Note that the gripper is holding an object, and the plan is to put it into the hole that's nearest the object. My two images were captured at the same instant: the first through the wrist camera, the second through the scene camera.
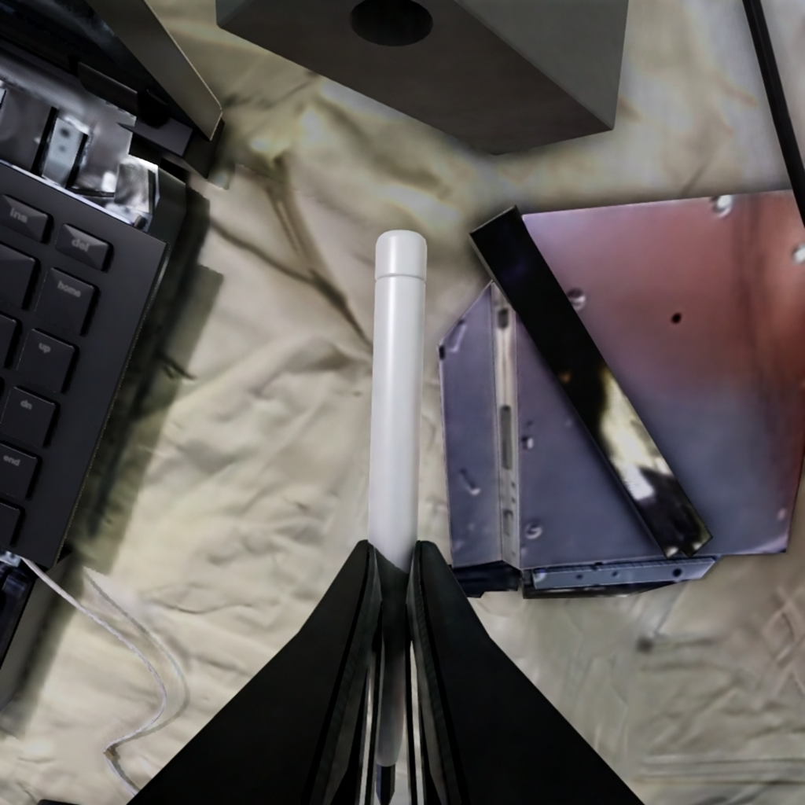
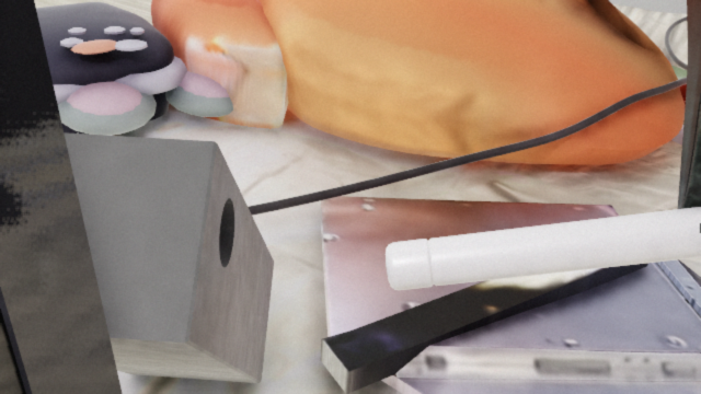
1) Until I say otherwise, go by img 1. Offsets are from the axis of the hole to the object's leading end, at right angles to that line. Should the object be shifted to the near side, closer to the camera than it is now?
Yes
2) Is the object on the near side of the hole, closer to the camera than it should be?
No
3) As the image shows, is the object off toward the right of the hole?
Yes
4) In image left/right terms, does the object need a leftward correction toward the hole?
Yes
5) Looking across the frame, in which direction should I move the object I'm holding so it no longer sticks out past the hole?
To the left.
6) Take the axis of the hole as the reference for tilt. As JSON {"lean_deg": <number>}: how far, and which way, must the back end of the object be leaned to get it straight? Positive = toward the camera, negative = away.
{"lean_deg": -12}
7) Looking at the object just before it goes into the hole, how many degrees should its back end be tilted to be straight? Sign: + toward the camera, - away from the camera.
-12°
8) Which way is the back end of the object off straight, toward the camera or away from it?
Toward the camera, by 12°.
